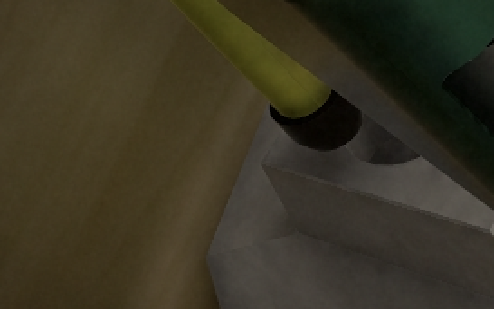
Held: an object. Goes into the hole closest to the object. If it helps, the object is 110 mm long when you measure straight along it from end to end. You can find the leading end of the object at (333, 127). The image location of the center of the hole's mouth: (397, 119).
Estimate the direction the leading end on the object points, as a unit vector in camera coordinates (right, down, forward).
[0.47, 0.57, 0.68]
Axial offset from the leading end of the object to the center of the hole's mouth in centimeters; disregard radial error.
0.6 cm
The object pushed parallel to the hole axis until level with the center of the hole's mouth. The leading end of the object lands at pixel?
(343, 150)
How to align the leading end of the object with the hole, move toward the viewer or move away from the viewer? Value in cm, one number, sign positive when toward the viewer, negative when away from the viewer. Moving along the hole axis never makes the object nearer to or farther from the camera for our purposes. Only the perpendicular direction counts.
-0.2
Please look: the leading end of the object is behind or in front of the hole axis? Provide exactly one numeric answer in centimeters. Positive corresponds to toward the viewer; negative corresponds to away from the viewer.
0.2
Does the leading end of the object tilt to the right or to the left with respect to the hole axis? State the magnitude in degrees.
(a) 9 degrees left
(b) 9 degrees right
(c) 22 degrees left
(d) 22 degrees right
b
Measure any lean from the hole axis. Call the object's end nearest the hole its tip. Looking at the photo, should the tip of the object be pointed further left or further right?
It should be pointed further left.
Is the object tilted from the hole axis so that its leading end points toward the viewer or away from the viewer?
Toward
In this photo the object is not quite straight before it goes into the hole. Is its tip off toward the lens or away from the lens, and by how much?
Toward the lens, 6°
